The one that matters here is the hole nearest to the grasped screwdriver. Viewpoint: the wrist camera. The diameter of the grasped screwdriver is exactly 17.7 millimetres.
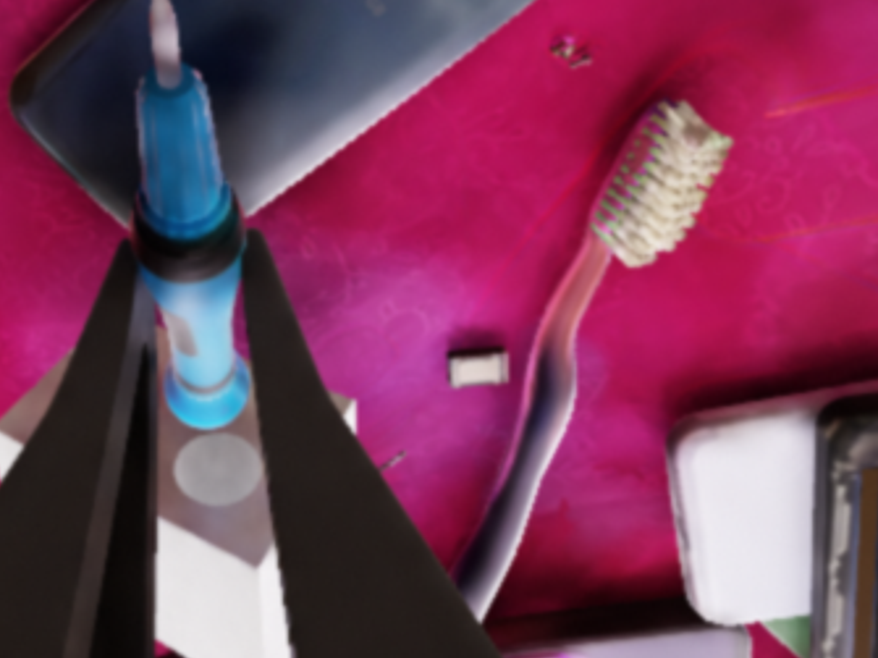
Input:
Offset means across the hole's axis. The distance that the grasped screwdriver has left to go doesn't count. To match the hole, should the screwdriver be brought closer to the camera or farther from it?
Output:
Closer
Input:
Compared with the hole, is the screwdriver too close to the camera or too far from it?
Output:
Too far
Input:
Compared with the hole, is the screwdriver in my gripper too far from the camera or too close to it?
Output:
It's too far from the camera.
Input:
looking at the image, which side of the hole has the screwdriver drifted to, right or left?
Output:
left
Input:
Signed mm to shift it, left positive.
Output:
-1 mm
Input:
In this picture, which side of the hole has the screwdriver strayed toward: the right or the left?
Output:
It has strayed toward the left.
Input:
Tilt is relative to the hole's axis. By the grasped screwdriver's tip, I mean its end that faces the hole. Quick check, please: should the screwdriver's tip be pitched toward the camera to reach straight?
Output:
Yes
